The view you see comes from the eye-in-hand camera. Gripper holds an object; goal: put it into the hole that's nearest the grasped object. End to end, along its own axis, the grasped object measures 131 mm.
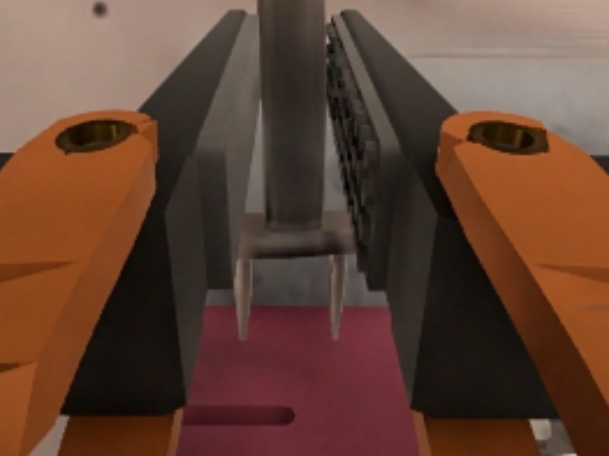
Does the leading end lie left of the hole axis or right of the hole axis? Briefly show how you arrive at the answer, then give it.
Leading end at (288, 338), hole at (228, 415)
Gap along the axis ≈ 9.6 mm
Pushed straight in, it lands at (288, 376)
Its miss has a component of 59.5 px right
Scale that way ≈ 4.07 px/mm
Offset = 59.5 / 4.07 = 14.6 mm
Answer: right

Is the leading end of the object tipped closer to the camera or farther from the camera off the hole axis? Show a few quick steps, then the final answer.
If it were straight, the object would be seen about 66° from end-on
It's seen about 51° from end-on
Its tail end leans 66 - 51 = 15° closer to the camera, so its leading end points farther from the camera
Answer: farther

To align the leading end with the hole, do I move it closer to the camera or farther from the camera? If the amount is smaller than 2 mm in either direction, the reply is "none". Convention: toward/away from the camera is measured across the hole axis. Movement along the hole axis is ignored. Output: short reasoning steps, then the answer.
Leading end at (288, 338), hole at (228, 415)
Gap along the axis ≈ 9.6 mm
Pushed straight in, it lands at (288, 376)
Its miss has a component of 37.6 px farther from the camera
Scale that way ≈ 2.35 px/mm
Offset = 37.6 / 2.35 = 16.0 mm
Answer: closer

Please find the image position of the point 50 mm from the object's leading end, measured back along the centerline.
(288, 159)
